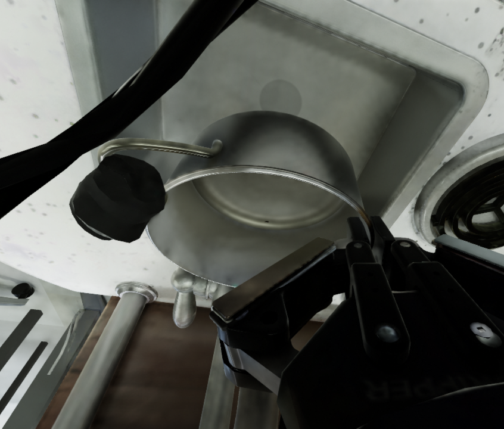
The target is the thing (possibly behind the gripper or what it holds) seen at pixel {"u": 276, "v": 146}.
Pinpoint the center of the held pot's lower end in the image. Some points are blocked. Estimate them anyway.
x=273, y=177
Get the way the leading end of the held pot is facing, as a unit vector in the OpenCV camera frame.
[0.00, -0.79, 0.62]
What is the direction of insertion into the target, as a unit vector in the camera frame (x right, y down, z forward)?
[-0.04, -0.68, 0.73]
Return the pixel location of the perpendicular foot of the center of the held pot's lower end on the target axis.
x=274, y=156
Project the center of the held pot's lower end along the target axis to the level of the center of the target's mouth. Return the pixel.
x=275, y=167
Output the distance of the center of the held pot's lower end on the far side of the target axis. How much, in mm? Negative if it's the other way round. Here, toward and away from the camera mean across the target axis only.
17.7
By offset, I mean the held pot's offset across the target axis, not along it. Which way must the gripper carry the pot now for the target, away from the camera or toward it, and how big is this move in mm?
Toward the camera, 17.7 mm.
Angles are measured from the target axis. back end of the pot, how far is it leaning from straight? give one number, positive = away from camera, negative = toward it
+9°
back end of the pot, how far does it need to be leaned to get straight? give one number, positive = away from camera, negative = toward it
-9°
